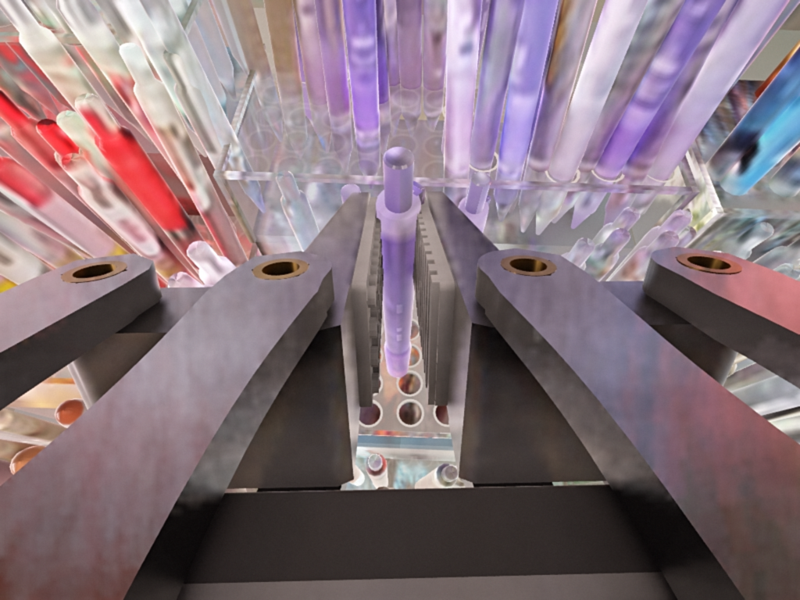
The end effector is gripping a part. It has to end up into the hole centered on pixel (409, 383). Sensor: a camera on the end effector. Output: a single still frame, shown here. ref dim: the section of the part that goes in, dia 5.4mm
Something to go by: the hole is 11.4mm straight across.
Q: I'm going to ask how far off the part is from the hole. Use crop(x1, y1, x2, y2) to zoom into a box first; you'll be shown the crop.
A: crop(340, 330, 440, 430)
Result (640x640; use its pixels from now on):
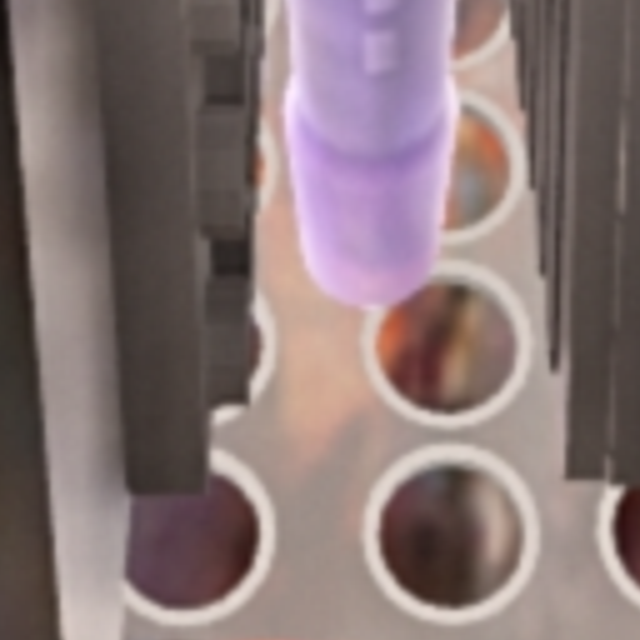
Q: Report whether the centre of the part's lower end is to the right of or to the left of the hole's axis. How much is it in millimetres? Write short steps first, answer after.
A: Lower end at [370, 301], hole at [447, 342]
Gap along the axis ≈ 1.7 mm
Pushed straight in, it lands at [370, 307]
Its miss has a component of 78.9 px left
Scale that way ≈ 12.4 px/mm
Offset = 78.9 / 12.4 = 6.4 mm
=> 6.4 mm left
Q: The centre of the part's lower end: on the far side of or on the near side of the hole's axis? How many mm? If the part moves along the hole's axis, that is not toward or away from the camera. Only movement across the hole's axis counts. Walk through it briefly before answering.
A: Lower end at [370, 301], hole at [447, 342]
Gap along the axis ≈ 1.7 mm
Pushed straight in, it lands at [370, 307]
Its miss has a component of 29.2 px to the far side
Scale that way ≈ 12.19 px/mm
Offset = 29.2 / 12.19 = 2.4 mm
=> 2.4 mm to the far side
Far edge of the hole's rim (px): [451, 271]
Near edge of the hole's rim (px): [442, 414]
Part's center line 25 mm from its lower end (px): [370, 201]
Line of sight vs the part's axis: 16°
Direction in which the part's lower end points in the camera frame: [-0.01, 0.46, 0.89]
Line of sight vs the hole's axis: 15°
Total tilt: 0°
